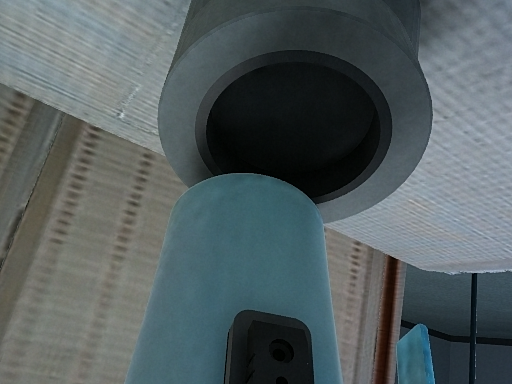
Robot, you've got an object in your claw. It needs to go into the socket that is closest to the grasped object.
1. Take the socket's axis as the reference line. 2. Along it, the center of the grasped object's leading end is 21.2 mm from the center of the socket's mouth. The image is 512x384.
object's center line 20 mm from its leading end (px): (244, 261)
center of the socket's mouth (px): (292, 139)
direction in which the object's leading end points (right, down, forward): [0.04, -0.70, 0.72]
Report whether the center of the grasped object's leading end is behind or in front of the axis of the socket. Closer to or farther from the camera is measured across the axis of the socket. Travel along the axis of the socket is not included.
behind
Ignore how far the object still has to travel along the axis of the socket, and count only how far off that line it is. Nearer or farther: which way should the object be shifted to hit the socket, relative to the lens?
Nearer
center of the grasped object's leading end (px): (246, 225)
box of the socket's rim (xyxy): [206, 61, 380, 199]
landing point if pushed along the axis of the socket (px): (249, 192)
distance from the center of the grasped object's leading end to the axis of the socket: 38 mm
